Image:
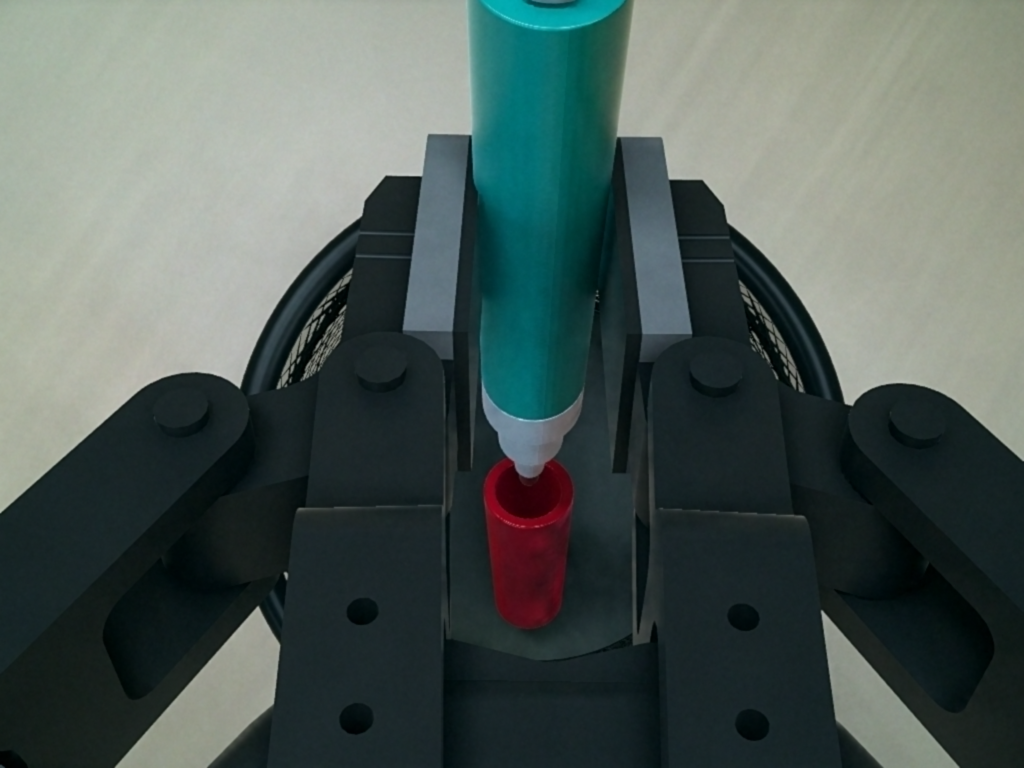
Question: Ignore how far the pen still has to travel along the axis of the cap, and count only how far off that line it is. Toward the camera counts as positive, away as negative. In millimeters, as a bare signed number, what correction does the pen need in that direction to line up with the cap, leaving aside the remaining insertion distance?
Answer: 1.0

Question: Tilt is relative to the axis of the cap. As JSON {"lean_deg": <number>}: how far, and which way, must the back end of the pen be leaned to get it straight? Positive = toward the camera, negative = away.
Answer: {"lean_deg": -12}
